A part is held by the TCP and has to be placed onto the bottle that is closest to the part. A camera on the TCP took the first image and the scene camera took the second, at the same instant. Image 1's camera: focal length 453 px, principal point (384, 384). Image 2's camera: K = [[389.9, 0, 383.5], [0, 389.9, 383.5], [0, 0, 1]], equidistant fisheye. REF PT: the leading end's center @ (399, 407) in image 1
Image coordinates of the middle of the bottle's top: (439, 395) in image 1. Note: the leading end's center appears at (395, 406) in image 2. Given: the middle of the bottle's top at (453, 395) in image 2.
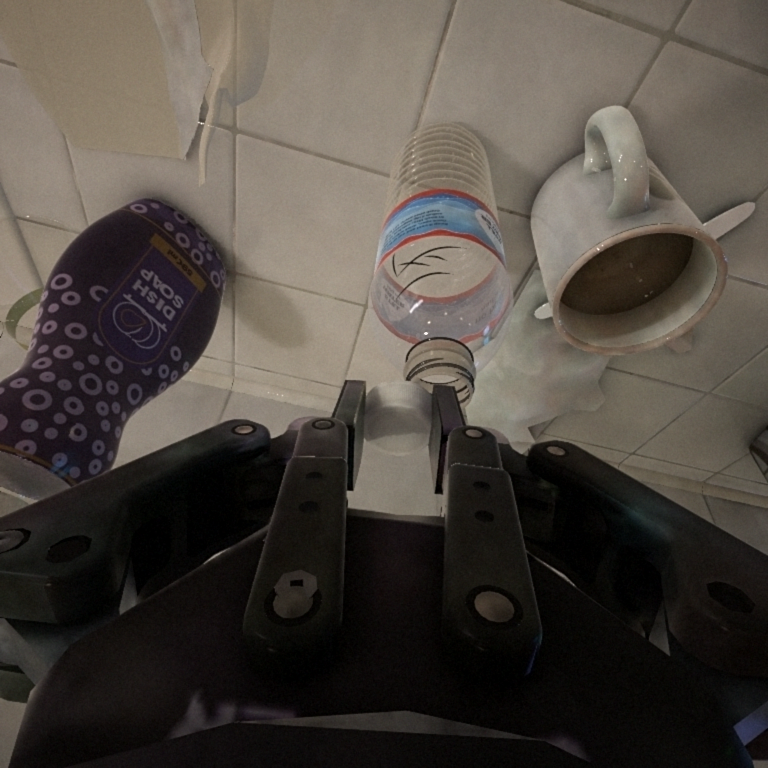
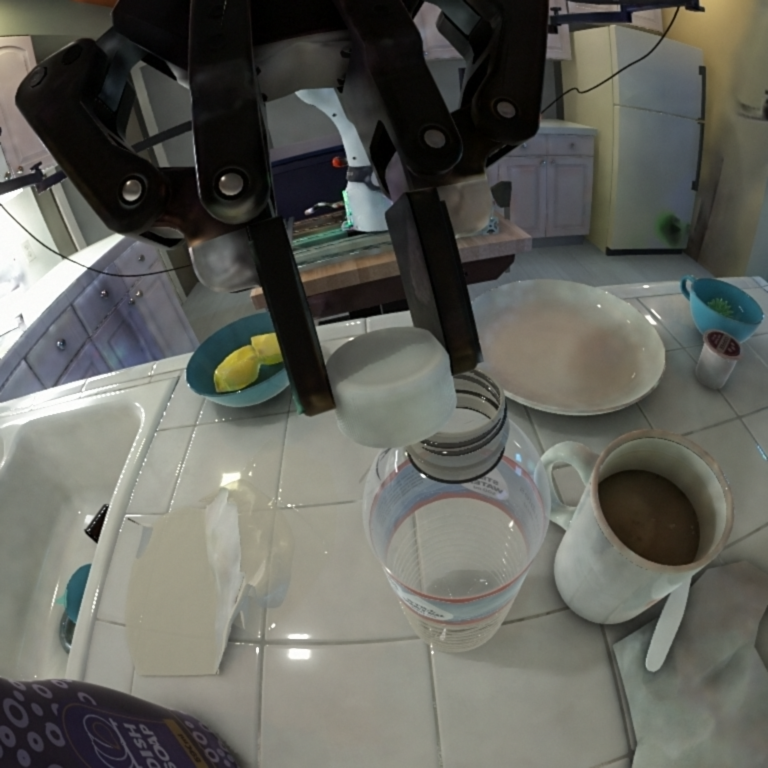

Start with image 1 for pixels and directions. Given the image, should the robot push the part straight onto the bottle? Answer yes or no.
No. Tilt the part's back end 8 degrees farther from the camera, pivoting on its leading end. Shift the part 14.3 mm right and 1.4 mm closer to the camera. Then push it straight on.
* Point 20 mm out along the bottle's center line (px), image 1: (439, 441)
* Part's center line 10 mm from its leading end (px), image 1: (398, 426)
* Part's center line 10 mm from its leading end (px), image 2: (387, 367)
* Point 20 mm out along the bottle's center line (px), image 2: (449, 323)
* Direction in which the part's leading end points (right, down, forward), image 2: [0.19, 0.81, 0.56]
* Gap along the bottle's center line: 4.9 mm
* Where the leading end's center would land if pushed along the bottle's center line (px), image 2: (398, 421)
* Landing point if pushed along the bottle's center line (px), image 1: (400, 396)
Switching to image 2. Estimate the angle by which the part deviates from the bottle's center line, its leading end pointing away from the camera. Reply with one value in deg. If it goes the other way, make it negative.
-7
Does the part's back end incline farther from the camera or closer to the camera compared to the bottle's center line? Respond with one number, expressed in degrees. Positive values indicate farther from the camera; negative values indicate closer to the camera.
7
